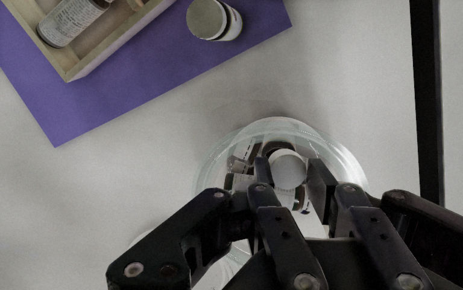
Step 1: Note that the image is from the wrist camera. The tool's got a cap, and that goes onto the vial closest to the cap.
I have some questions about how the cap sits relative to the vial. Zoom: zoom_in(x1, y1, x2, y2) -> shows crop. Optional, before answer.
zoom_in(230, 110, 330, 210)
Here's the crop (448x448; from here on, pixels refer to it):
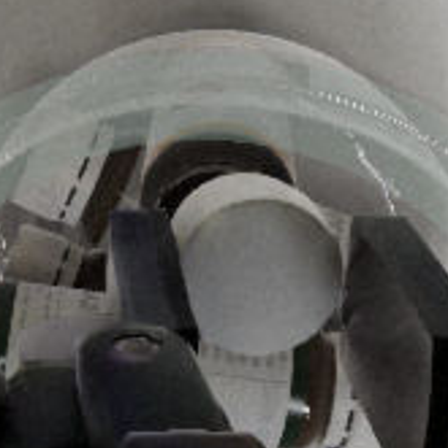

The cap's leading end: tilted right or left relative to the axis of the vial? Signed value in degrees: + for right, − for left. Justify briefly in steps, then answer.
Leading end at [242, 245]
10 mm back along its center line: [254, 269]
If it were straight, that would be at [242, 277]
The difference has a component of 11.5 px right
At about 7.99 px/mm, that's 11.5 / 7.99 = 1.4 mm
Its rear end leans asin(1.4 / 10) = 8° that way, so its leading end points left
Answer: -8

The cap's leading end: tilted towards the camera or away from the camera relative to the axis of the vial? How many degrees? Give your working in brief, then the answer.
Leading end at [242, 245]
10 mm back along its center line: [254, 269]
If it were straight, that would be at [242, 277]
The difference has a component of 7.5 px towards the camera
At about 7.09 px/mm, that's 7.5 / 7.09 = 1.1 mm
Its rear end leans asin(1.1 / 10) = 6° that way, so its leading end points away from the camera
Answer: away, 6°

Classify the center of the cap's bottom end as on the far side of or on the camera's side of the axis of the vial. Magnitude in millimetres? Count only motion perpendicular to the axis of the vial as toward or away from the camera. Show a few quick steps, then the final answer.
Leading end at [242, 245], vial at [216, 229]
Gap along the axis ≈ 13.4 mm
Pushed straight on, it lands at [241, 208]
Its miss has a component of 21.5 px towards the camera
Scale that way ≈ 6.33 px/mm
Offset = 21.5 / 6.33 = 3.4 mm
Answer: camera's side, 3.4 mm
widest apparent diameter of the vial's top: 127 px
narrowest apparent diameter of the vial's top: 113 px
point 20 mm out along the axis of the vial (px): [215, 289]
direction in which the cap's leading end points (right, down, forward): [0.02, -0.24, 0.97]
